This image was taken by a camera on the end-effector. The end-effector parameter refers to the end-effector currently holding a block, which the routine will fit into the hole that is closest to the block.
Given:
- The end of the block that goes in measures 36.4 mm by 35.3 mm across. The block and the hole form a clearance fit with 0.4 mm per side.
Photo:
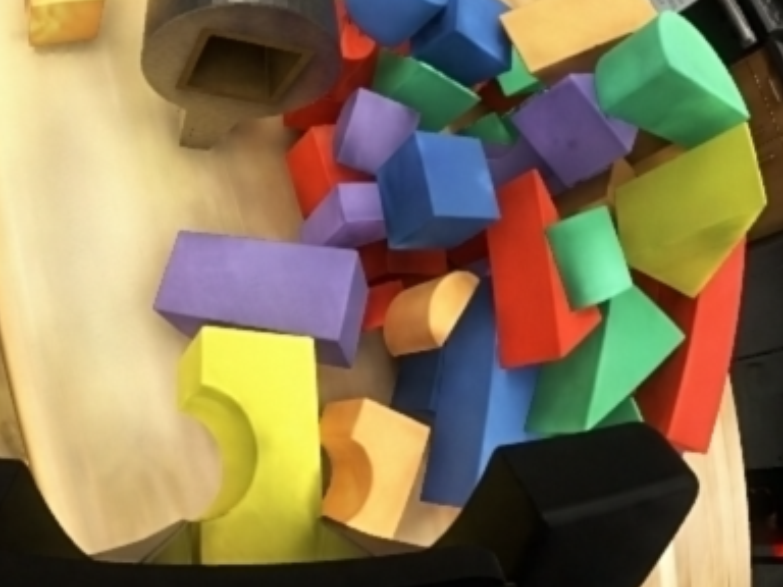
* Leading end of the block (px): [242, 349]
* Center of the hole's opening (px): [241, 70]
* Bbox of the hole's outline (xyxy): [185, 34, 303, 100]
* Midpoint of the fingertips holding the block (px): [250, 530]
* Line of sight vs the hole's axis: 55 deg
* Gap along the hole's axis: 10.95 cm
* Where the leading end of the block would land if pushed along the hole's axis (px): [240, 69]
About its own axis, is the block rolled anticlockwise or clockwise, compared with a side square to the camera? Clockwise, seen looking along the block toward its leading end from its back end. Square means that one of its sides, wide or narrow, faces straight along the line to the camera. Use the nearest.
Clockwise
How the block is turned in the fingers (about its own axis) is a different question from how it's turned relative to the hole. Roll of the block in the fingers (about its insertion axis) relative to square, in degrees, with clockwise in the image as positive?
19°
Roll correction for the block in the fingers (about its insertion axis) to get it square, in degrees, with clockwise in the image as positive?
-19°
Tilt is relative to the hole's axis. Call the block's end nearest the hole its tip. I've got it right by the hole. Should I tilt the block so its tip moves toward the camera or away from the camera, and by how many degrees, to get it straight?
Tip toward the camera, 13°
